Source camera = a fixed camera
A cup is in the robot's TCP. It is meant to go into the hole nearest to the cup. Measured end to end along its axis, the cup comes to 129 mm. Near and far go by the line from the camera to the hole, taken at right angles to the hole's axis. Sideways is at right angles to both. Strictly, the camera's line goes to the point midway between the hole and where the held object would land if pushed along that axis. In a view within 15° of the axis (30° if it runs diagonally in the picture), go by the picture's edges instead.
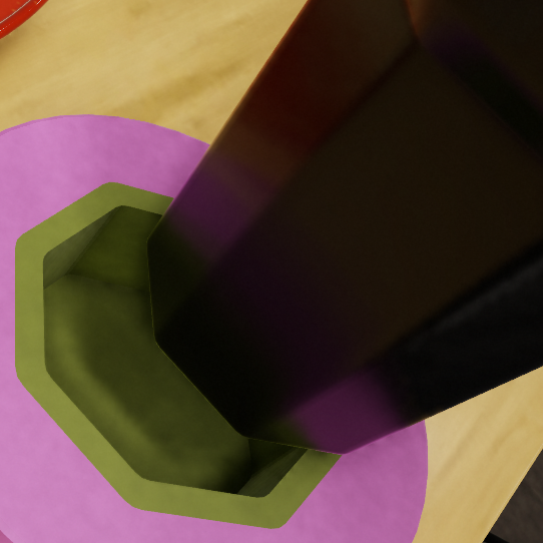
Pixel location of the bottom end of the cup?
[271, 319]
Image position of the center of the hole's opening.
[188, 341]
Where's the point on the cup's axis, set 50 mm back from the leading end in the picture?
[478, 142]
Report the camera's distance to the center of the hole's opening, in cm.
17.0 cm
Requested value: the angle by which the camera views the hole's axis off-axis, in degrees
44°
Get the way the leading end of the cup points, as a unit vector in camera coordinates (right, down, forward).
[-0.38, 0.49, 0.79]
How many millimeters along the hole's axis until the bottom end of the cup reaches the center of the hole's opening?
5 mm
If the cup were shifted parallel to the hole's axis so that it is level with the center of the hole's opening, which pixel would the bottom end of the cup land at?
[257, 332]
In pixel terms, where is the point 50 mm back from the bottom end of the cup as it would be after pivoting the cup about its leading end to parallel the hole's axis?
[478, 140]
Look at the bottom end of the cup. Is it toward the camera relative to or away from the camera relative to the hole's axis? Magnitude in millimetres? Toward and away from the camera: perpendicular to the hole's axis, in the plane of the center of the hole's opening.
Away, 14 mm
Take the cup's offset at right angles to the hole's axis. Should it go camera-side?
Yes.
